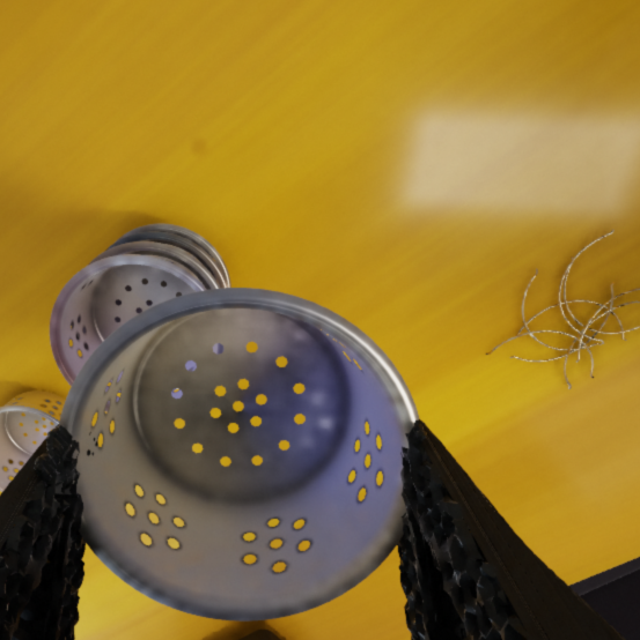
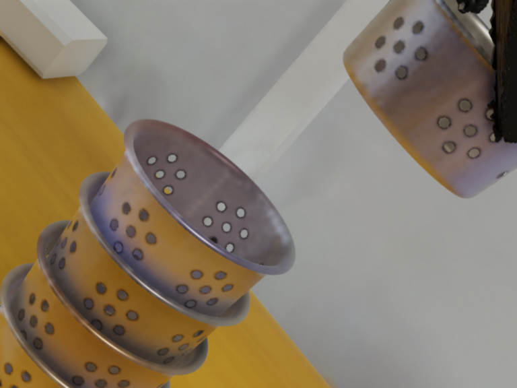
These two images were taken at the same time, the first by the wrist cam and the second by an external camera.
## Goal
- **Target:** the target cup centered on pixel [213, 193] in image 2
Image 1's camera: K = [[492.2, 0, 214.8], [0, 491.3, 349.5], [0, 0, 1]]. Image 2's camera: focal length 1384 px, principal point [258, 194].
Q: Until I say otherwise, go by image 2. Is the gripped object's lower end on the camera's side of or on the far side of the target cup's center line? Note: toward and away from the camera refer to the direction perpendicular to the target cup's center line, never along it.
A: camera's side

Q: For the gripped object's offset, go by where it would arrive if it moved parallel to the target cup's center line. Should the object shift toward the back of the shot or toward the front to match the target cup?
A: Toward the back

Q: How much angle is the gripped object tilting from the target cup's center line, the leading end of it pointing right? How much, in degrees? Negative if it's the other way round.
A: -6.9

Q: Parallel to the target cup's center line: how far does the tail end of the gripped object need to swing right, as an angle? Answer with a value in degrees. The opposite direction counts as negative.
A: -6.9

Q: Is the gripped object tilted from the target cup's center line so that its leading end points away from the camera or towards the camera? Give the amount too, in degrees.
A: towards, 4.4°

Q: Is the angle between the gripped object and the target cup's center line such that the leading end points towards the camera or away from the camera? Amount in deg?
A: towards, 4.4°
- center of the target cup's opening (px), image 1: [138, 343]
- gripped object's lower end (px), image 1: [238, 405]
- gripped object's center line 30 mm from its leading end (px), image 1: [237, 458]
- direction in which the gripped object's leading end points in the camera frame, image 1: [0.05, -0.26, 0.96]
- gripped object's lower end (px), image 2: [404, 127]
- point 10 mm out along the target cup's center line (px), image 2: [231, 172]
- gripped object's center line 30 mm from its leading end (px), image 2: [479, 62]
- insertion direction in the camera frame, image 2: [-0.62, 0.70, 0.34]
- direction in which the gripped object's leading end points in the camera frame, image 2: [-0.72, 0.64, 0.27]
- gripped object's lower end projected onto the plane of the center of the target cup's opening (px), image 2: [263, 281]
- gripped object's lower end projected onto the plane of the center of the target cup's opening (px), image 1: [240, 318]
